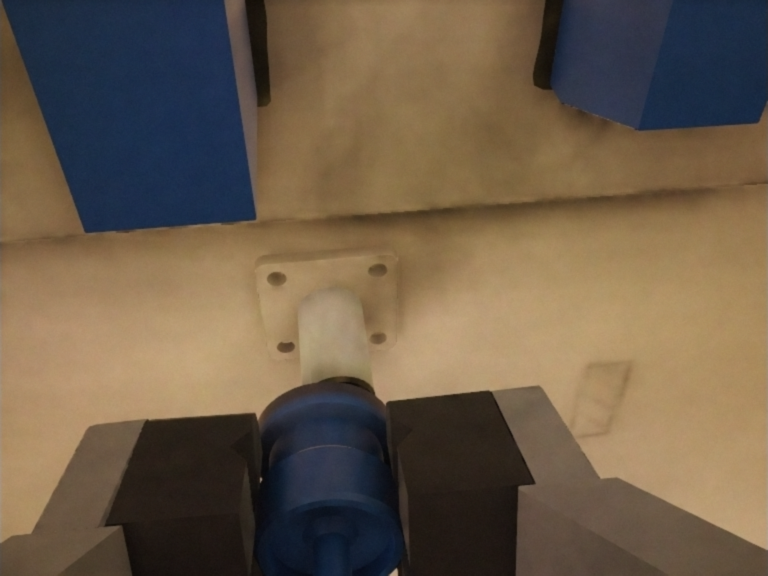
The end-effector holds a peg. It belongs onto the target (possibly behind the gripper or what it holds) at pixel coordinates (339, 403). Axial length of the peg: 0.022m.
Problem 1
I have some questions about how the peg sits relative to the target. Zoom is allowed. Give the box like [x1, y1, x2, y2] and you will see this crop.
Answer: [120, 176, 520, 576]
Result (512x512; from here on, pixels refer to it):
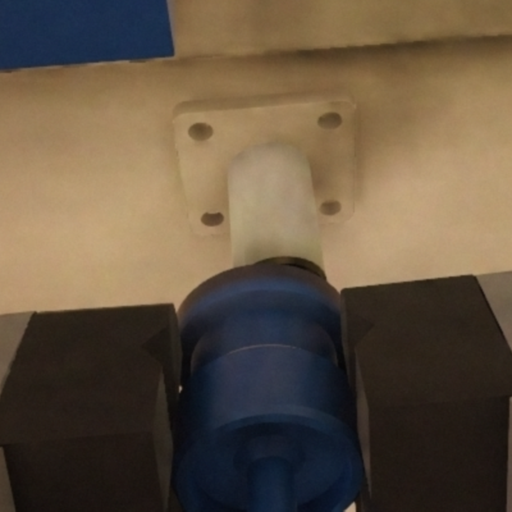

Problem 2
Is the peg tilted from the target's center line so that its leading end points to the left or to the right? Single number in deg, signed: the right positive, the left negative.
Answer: 1

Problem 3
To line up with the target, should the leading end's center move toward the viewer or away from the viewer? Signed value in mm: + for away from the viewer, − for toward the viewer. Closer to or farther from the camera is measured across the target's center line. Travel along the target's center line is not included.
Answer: 4.0

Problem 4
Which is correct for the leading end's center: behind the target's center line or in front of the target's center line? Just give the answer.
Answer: in front

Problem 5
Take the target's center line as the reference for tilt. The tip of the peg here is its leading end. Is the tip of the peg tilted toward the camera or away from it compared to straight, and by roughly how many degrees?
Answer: Away from the camera, 13°

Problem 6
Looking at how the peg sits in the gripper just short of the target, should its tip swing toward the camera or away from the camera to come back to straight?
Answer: Its tip should swing 13° toward the camera.

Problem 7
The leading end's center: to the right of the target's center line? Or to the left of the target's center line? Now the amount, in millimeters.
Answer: left, 1.9 mm

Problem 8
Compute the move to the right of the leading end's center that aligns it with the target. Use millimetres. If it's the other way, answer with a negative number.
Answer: 1.9

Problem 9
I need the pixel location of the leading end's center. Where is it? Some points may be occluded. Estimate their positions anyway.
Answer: (262, 330)

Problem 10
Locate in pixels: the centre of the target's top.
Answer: (281, 291)

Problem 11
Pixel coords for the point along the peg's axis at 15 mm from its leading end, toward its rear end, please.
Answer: (270, 482)

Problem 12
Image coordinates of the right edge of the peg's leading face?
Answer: (351, 321)

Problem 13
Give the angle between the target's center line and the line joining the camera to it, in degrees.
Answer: 53°

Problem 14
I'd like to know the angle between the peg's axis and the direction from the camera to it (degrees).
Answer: 42°

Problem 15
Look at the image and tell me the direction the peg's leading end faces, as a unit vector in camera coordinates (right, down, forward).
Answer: [-0.10, -0.51, 0.85]

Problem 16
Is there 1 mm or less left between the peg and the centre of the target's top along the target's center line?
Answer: no

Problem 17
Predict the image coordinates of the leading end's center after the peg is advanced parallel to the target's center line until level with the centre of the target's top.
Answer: (257, 265)

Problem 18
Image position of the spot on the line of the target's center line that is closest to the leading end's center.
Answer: (287, 355)
